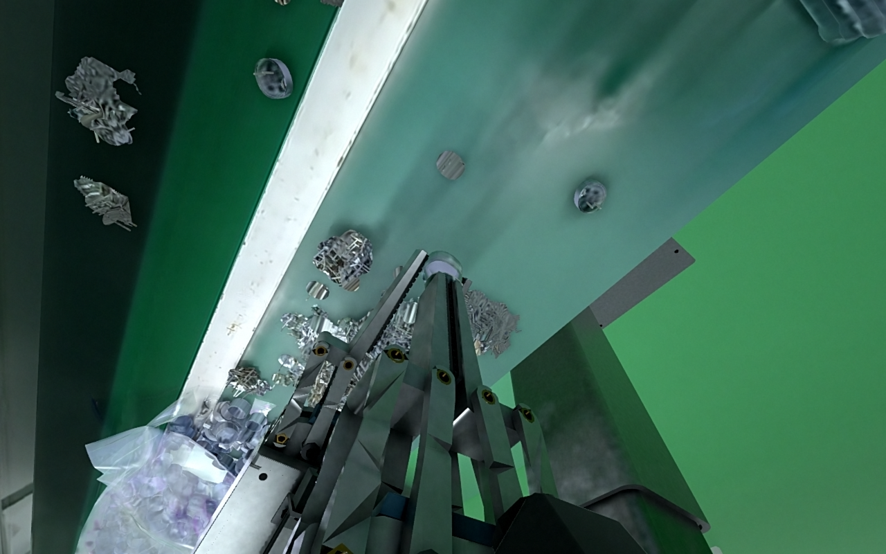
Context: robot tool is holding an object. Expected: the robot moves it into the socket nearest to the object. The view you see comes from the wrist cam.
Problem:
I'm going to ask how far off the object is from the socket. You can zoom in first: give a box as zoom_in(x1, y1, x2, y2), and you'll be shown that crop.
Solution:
zoom_in(390, 220, 490, 320)
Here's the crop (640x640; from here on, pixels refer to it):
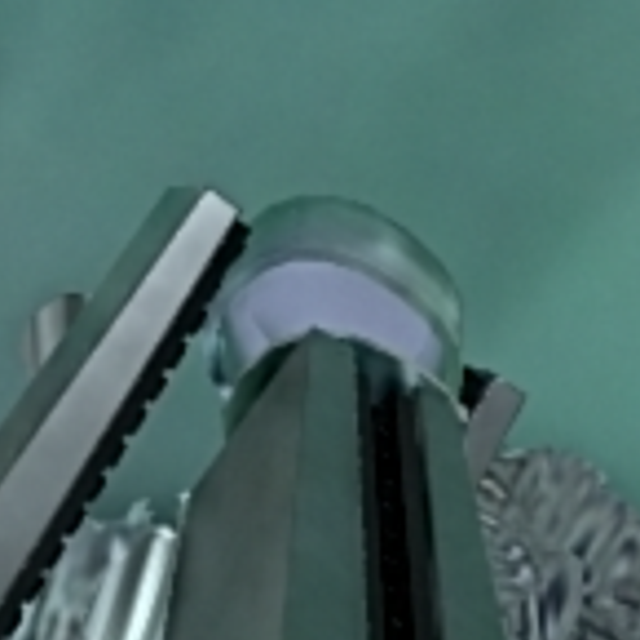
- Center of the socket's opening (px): [331, 361]
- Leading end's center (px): [345, 430]
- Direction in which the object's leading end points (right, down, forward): [-0.02, -0.50, 0.87]
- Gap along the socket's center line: 12.6 mm
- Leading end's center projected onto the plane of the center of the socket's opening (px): [352, 363]

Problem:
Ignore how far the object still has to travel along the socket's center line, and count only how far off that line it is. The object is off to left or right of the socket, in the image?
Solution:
Right

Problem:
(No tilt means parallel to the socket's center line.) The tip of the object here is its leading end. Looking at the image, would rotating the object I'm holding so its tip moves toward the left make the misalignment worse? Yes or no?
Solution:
Yes
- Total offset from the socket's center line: 2.1 mm
